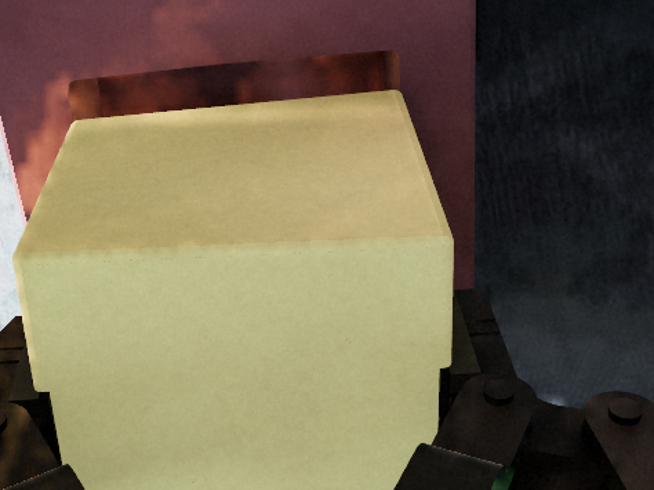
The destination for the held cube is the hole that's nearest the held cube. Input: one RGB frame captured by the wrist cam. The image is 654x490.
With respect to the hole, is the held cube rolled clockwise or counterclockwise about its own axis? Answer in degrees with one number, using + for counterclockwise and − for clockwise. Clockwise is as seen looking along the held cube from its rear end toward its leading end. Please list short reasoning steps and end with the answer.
Across its leading end, its midline runs from (86, 265) to (402, 240)
Matched to the hole, that would run from (86, 268) to (402, 236)
So it's rolled about 1° clockwise
Final answer: -1

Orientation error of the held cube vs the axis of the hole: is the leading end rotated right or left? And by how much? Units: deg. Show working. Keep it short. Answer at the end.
Leading end at (244, 252)
50 mm back along its center line: (246, 371)
If it were straight, that would be at (241, 384)
The difference has a component of 5.0 px right
At about 5.26 px/mm, that's 5.0 / 5.26 = 1.0 mm
Its rear end leans asin(1.0 / 50) = 1° that way, so its leading end points left
Final answer: 1° left

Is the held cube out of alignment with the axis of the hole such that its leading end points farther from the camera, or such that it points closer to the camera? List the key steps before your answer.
Leading end at (244, 252)
50 mm back along its center line: (246, 371)
If it were straight, that would be at (241, 384)
The difference has a component of 13.0 px closer to the camera
At about 4.23 px/mm, that's 13.0 / 4.23 = 3.1 mm
Its rear end leans asin(3.1 / 50) = 4° that way, so its leading end points farther from the camera
Final answer: farther

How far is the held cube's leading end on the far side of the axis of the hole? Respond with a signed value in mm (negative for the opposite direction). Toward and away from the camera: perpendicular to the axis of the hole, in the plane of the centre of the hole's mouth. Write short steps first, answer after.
Leading end at (244, 252), hole at (244, 215)
Gap along the axis ≈ 6.5 mm
Pushed straight in, it lands at (244, 239)
Its miss has a component of 23.4 px farther from the camera
Scale that way ≈ 3.72 px/mm
Offset = 23.4 / 3.72 = 6.3 mm
Final answer: 6.3

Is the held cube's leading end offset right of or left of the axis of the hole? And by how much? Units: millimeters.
0.2 mm right
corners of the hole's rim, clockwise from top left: (55, 80), (398, 46), (408, 332), (114, 357)
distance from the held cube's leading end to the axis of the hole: 6.3 mm
